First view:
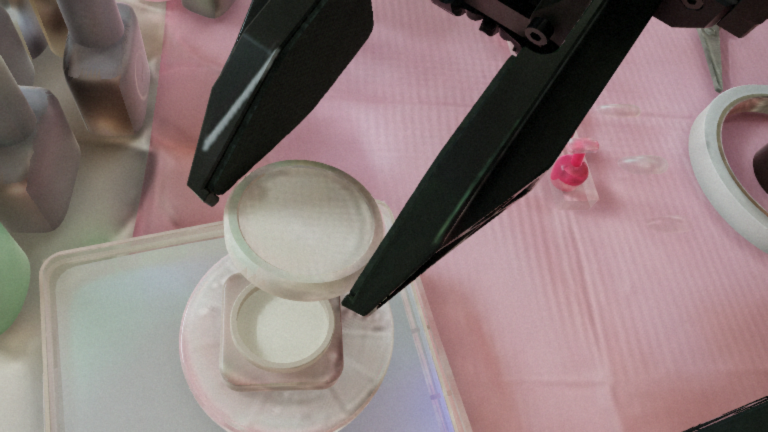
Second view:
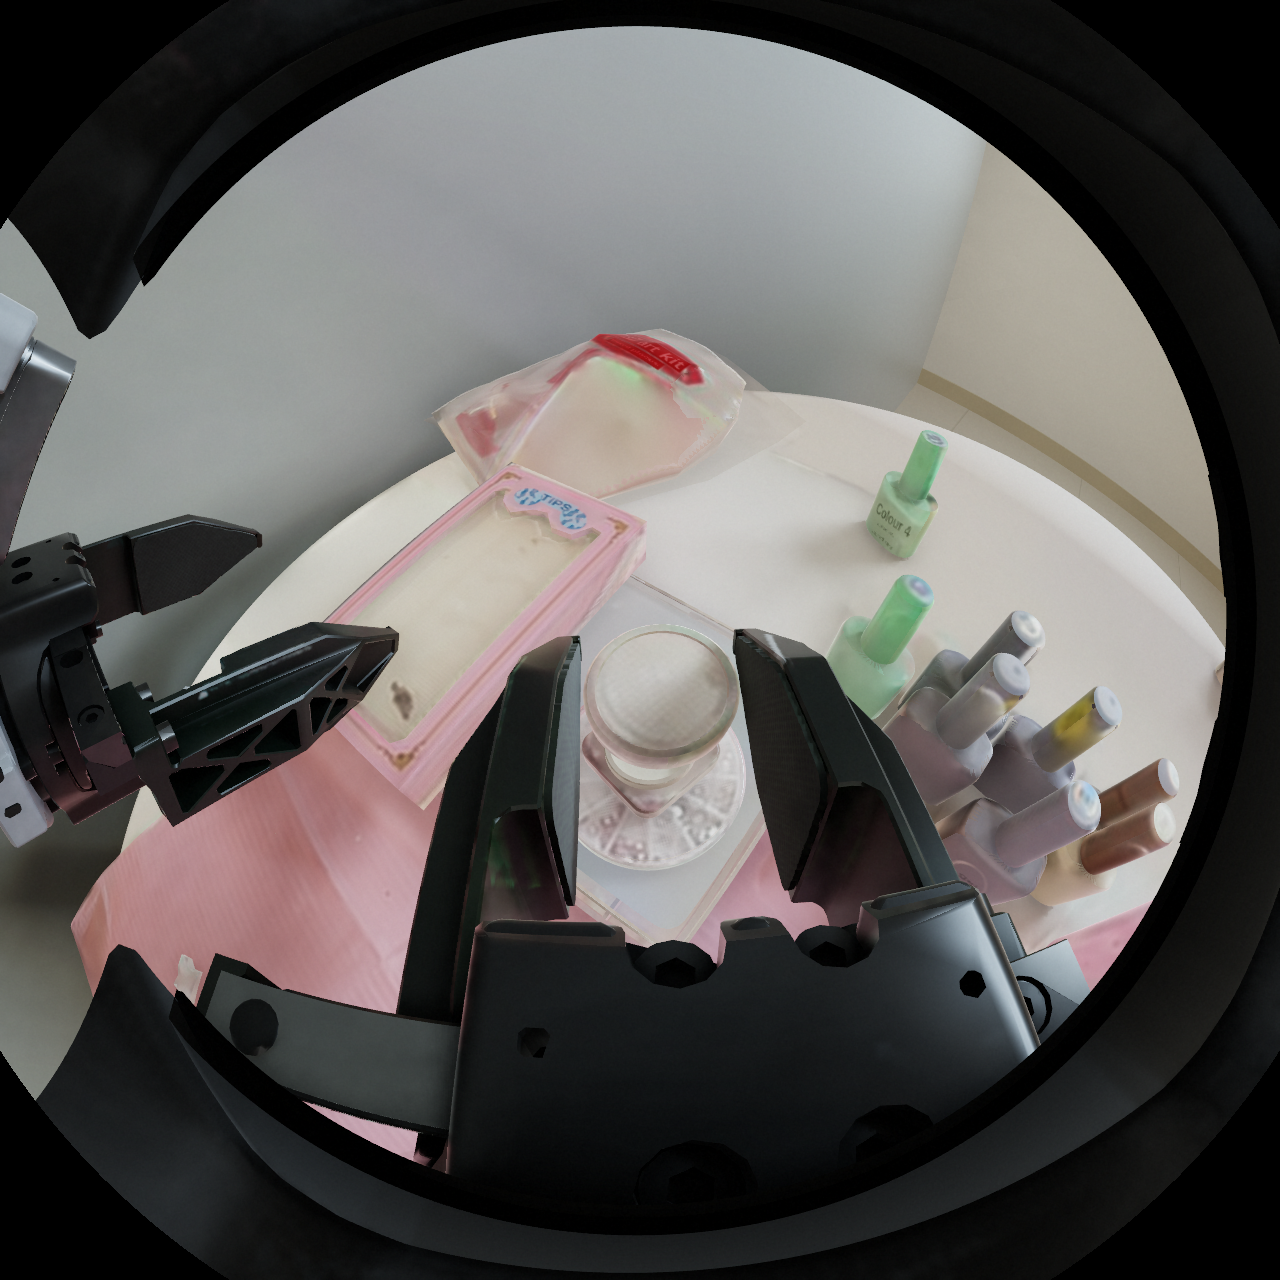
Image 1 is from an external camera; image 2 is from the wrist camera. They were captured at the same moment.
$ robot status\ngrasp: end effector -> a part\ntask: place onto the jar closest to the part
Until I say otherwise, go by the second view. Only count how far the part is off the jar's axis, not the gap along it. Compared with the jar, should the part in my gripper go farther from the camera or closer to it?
It should go farther from the camera.
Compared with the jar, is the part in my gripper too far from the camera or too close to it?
It's too close to the camera.
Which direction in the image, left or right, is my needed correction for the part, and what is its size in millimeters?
Left, 1 mm
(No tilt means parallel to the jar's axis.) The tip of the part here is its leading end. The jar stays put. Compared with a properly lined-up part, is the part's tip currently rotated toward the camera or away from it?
The tip is rotated 5.1° away from the camera.
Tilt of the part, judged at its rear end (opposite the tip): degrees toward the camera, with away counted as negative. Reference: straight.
5.1°
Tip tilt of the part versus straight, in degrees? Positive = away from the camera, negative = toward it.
+5.1°
